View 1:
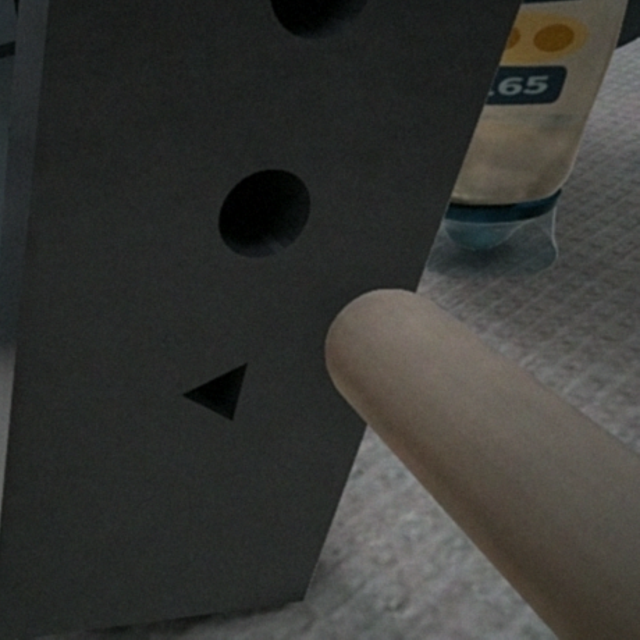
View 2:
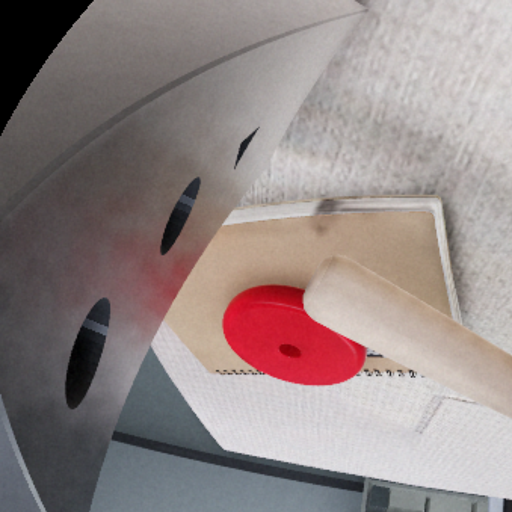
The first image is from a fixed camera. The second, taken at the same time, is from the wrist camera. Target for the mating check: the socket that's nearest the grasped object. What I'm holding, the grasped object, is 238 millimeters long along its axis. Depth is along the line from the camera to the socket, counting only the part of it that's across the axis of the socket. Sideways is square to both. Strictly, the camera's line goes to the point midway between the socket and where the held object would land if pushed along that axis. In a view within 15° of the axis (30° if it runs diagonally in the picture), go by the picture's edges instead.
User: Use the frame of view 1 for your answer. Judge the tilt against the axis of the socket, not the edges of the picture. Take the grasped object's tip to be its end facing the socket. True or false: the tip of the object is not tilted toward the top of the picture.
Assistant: True

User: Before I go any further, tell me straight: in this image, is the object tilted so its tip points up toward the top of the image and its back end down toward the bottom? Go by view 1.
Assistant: No

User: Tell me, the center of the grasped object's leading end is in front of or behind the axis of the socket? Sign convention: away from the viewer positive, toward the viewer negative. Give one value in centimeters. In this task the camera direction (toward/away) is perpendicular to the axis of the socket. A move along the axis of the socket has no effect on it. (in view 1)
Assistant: -0.03

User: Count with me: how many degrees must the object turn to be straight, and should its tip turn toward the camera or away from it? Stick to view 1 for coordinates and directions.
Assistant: 2 degrees, toward the camera.

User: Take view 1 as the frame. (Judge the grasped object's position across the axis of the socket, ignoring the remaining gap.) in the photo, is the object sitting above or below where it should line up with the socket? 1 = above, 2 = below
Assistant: 2

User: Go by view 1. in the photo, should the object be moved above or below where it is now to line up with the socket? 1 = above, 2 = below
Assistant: 1

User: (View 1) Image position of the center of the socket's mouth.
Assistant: x=265, y=214

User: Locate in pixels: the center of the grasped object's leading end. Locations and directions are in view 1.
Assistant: x=365, y=329

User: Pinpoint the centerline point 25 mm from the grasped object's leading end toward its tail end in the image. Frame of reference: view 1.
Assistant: x=520, y=466

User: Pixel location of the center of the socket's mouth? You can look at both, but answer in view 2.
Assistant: x=180, y=215

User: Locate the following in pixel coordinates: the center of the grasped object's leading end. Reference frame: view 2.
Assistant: x=312, y=278

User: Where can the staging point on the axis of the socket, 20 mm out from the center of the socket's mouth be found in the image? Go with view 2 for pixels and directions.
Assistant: x=261, y=253

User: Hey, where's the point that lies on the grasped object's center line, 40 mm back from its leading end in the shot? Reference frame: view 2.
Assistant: x=459, y=356

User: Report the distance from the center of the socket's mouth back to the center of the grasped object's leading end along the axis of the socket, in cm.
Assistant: 3.24 cm

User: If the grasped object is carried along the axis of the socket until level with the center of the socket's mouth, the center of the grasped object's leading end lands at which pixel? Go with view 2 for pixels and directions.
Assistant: x=181, y=217

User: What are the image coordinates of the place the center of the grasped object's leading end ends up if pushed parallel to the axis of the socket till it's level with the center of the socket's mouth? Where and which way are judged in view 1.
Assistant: x=255, y=222

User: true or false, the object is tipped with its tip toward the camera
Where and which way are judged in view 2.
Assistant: false

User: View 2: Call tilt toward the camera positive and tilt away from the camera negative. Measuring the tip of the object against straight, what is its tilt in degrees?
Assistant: -2°
